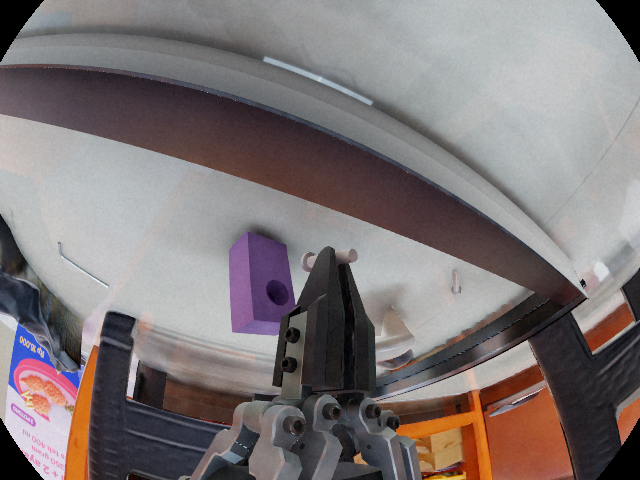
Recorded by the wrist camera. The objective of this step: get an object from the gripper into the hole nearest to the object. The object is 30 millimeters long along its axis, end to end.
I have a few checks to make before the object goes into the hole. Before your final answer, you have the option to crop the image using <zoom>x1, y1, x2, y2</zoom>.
<zoom>230, 190, 390, 350</zoom>
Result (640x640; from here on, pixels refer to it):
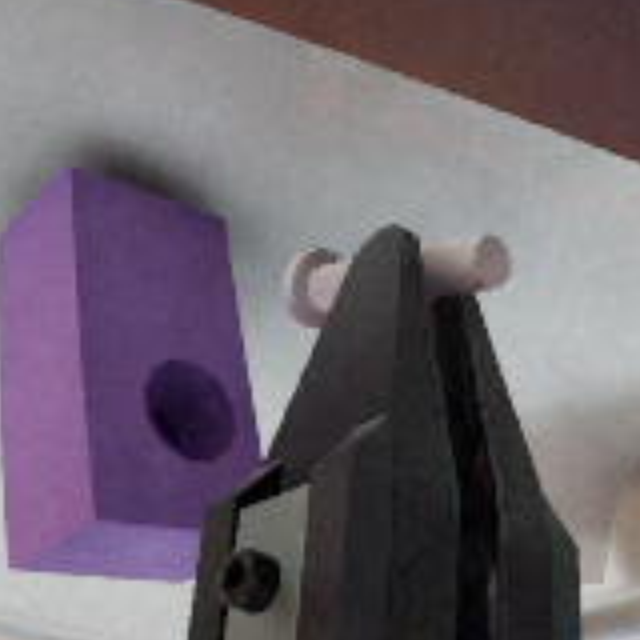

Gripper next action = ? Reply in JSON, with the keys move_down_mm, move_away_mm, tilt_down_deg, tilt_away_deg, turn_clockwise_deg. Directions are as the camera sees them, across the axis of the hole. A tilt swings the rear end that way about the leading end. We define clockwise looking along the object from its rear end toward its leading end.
{"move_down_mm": 4.0, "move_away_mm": -1.3, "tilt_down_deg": -16, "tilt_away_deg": 20, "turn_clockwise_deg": 0}

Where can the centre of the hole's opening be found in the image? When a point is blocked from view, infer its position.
(191, 409)

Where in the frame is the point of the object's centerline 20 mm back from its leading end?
(425, 272)

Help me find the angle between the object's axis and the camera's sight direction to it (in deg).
37

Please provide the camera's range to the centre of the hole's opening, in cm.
14.2 cm

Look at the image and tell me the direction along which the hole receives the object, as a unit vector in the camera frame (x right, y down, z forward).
[-0.69, 0.51, 0.51]

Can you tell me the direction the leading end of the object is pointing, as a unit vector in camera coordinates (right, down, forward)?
[-0.63, 0.16, 0.76]

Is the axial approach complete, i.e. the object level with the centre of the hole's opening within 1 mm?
no

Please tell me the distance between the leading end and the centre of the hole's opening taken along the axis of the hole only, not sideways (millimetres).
28.4

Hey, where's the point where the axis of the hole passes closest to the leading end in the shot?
(328, 319)

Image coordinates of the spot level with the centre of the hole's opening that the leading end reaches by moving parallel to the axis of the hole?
(180, 383)

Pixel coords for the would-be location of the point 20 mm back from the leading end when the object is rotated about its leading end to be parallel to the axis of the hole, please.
(432, 207)
